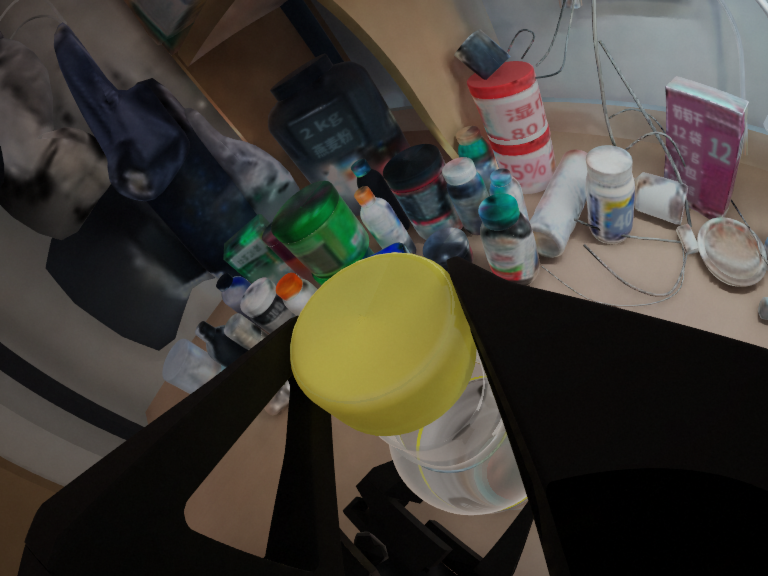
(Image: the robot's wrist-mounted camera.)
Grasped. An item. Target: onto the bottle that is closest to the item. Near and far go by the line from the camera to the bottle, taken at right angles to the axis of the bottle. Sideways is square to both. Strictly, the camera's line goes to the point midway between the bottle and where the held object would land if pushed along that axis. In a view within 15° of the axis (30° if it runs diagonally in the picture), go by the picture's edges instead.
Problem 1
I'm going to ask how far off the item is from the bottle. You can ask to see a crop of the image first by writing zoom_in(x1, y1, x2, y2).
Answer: zoom_in(260, 230, 550, 520)
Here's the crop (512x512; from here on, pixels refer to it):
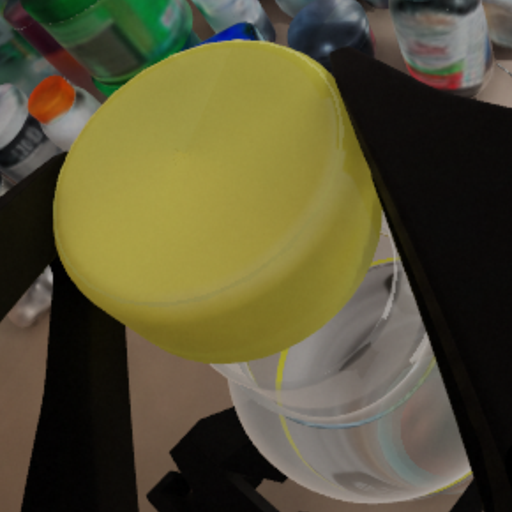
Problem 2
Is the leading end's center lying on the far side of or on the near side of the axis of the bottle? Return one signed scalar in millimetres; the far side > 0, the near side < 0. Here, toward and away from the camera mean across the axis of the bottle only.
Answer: +4.1
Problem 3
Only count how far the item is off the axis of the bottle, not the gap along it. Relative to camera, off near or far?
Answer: Far
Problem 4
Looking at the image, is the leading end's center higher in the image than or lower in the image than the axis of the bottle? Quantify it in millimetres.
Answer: 0.8 mm higher
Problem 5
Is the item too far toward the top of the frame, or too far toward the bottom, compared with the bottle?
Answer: Too far toward the top
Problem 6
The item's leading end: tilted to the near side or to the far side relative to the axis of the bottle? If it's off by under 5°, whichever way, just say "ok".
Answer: ok
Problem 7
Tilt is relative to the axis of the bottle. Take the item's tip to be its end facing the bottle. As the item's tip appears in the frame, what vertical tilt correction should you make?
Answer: Tip tilted up
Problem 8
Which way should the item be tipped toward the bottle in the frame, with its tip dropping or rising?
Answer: rising
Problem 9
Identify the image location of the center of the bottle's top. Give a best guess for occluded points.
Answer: x=286, y=275
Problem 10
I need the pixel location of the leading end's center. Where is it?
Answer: x=239, y=226
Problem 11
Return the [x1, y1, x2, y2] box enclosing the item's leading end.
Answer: [114, 112, 383, 365]
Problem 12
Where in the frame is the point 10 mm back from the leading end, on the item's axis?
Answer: x=211, y=190
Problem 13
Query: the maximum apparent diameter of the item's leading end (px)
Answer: 287
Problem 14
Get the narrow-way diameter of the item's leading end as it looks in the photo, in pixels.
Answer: 231
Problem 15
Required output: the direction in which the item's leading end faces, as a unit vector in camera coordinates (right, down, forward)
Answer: [0.39, 0.63, 0.67]
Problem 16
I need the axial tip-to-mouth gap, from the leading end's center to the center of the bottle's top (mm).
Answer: 12.2
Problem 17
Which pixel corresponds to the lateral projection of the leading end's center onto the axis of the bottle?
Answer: x=253, y=246
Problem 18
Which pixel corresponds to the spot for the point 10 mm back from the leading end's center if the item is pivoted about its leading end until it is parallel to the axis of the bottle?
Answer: x=206, y=195
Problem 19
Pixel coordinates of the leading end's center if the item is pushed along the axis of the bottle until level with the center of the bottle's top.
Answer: x=273, y=256
